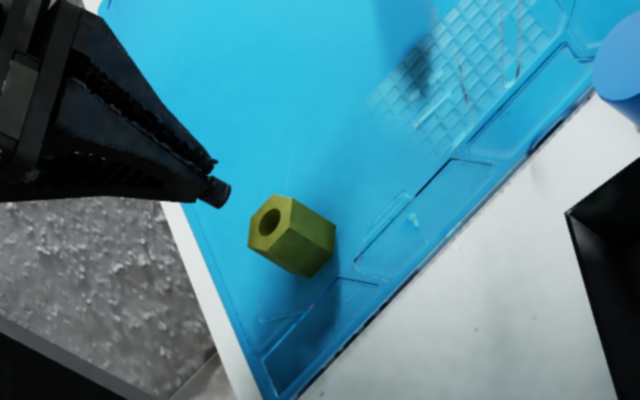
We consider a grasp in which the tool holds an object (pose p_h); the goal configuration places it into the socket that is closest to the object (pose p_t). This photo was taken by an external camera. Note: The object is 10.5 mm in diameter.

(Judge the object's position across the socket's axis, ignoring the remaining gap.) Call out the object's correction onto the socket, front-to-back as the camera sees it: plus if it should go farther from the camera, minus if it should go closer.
+5.4 mm

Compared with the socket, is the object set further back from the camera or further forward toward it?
Further forward

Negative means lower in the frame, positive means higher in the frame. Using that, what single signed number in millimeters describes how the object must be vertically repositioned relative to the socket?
+1.0 mm

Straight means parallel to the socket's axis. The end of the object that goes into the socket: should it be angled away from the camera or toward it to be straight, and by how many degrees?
Away from the camera, 10°

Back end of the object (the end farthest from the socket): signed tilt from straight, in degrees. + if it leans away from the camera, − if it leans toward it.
10°

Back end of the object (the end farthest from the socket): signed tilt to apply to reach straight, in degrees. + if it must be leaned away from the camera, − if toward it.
-10°
